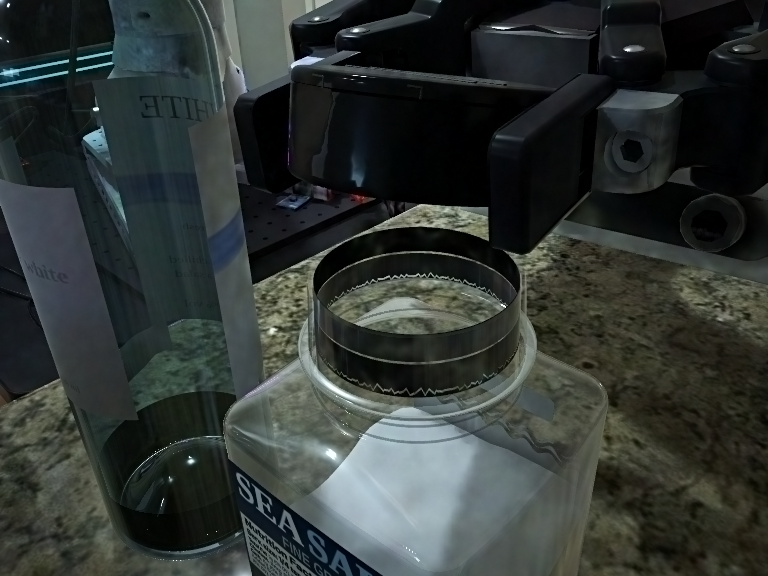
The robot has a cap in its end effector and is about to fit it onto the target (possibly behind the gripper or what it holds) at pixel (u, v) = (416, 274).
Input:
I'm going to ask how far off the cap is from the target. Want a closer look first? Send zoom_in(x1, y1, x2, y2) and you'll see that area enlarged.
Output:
zoom_in(190, 0, 600, 410)
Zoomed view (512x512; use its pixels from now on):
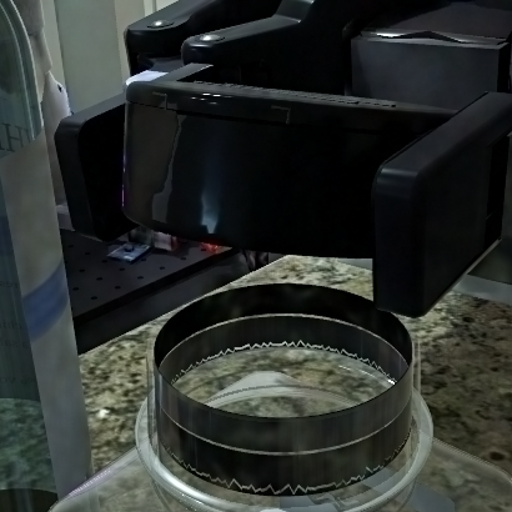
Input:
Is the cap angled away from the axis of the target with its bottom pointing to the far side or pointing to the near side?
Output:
near side
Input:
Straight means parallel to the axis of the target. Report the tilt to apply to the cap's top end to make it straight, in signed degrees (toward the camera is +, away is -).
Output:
+14°
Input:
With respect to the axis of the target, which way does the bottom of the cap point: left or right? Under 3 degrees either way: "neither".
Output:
left
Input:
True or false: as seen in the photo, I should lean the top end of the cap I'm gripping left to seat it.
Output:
True
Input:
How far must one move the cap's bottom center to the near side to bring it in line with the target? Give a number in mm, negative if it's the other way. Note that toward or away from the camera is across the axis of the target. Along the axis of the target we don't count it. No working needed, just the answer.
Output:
2.4
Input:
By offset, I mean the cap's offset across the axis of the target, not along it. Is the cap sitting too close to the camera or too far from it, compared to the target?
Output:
Too far
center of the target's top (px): (282, 342)
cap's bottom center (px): (285, 222)
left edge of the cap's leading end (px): (122, 207)
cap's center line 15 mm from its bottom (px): (294, 130)
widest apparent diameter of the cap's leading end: 330 px
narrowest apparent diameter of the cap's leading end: 55 px
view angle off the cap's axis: 81 degrees
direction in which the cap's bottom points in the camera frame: [-0.09, 0.94, 0.32]
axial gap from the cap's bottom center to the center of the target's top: 21.9 mm
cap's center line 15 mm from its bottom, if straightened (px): (284, 134)
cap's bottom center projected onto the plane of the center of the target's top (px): (285, 335)
